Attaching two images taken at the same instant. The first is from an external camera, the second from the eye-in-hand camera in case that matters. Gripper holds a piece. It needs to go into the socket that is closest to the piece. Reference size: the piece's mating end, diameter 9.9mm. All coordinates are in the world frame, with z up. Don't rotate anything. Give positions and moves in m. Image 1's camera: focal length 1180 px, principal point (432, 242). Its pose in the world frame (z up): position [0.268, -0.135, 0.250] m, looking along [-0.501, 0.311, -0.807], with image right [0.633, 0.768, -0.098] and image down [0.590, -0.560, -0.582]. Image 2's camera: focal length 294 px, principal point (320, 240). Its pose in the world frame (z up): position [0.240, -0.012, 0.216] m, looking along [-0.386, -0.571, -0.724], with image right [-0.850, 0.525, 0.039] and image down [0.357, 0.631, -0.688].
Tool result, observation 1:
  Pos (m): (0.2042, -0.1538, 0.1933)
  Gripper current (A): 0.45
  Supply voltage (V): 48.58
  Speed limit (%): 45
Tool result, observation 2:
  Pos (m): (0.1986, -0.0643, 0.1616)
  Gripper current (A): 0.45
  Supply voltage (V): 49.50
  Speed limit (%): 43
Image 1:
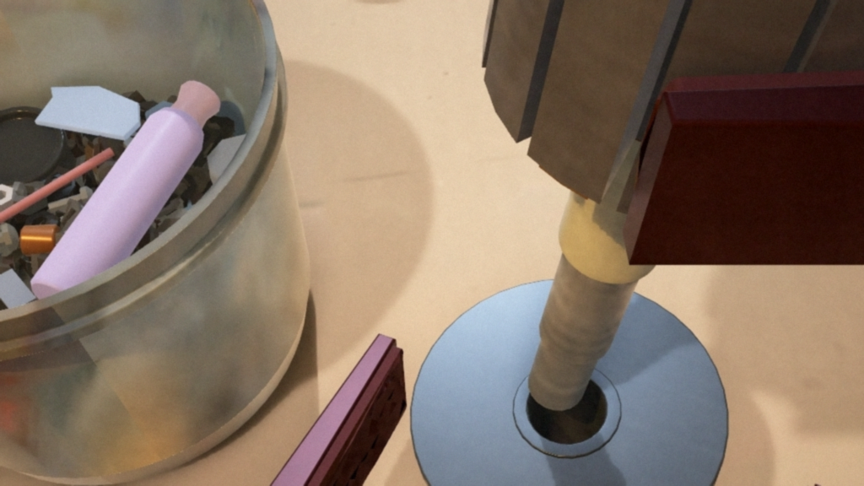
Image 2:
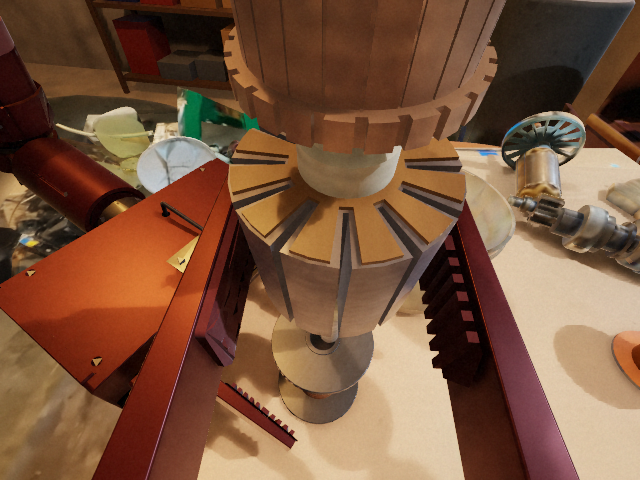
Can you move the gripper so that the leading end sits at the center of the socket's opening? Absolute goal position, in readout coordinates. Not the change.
(0.2022, -0.0649, 0.1599)
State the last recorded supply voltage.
49.50 V
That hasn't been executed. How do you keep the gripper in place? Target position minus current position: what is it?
(0.0000, 0.0000, 0.0000)
